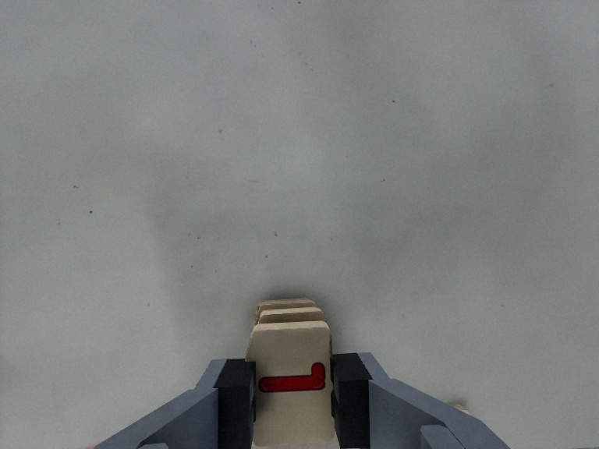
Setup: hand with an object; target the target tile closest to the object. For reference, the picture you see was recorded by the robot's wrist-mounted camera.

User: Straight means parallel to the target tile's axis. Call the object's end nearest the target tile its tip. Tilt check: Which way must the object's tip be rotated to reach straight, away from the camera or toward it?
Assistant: The tip must be rotated 3° away from the camera.

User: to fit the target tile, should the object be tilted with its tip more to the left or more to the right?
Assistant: left

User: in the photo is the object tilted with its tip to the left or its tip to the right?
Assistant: right

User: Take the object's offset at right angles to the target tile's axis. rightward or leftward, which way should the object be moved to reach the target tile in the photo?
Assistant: rightward
